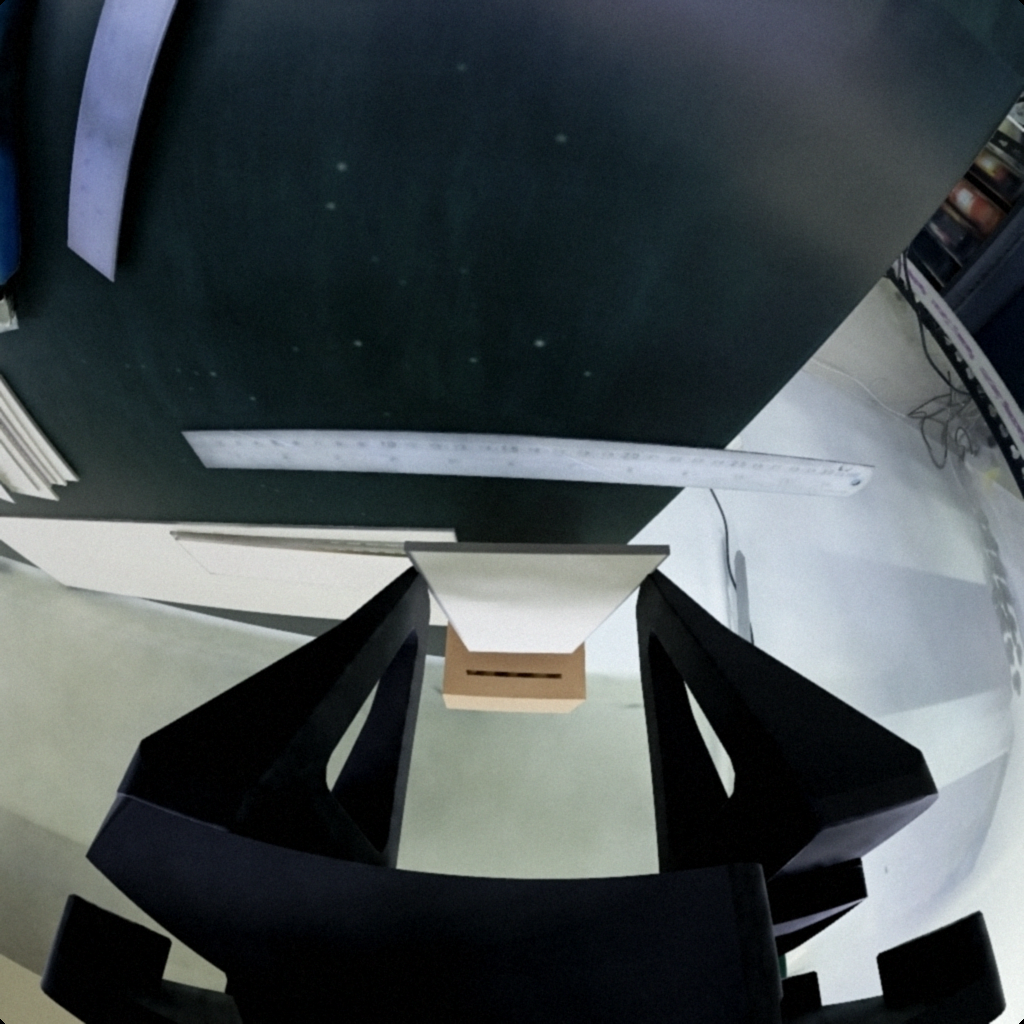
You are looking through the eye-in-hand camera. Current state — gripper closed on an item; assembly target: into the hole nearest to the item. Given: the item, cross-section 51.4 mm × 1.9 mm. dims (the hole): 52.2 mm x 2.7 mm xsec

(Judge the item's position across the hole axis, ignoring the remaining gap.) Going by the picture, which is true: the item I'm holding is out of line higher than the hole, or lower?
higher
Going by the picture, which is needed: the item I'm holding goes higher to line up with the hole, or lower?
lower
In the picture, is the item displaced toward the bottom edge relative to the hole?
No
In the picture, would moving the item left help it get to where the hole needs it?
Yes
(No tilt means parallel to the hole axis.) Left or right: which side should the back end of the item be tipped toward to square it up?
Right
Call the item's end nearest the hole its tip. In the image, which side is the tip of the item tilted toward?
Right
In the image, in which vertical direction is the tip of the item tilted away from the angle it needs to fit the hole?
Up
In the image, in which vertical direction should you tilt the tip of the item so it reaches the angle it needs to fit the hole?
Down
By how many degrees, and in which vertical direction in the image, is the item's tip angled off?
8° up
